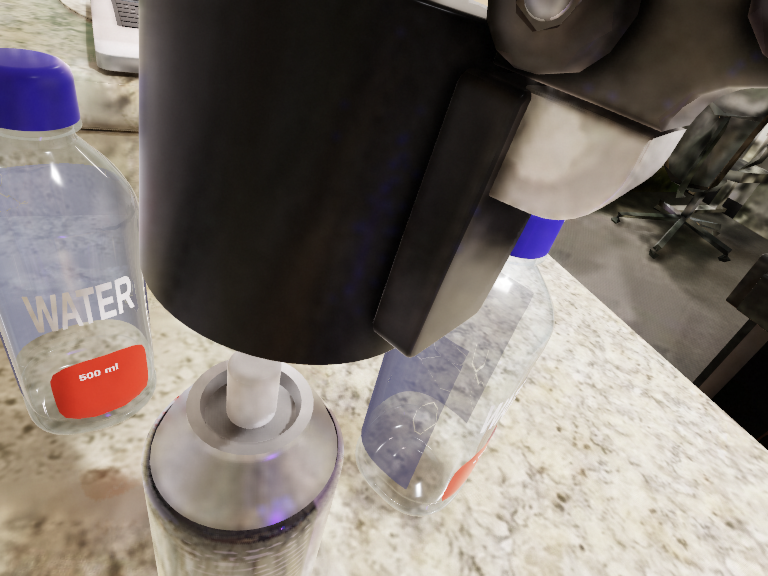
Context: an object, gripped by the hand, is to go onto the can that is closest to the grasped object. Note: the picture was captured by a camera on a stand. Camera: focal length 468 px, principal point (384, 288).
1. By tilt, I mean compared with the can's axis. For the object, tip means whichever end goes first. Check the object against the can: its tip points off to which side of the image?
Left
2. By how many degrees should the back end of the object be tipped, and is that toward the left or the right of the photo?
4°, toward the left.
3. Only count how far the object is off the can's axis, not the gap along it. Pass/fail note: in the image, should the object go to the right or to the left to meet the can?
To the left
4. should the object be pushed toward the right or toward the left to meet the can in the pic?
toward the left
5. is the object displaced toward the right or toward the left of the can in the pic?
toward the right
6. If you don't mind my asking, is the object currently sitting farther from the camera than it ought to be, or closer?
closer
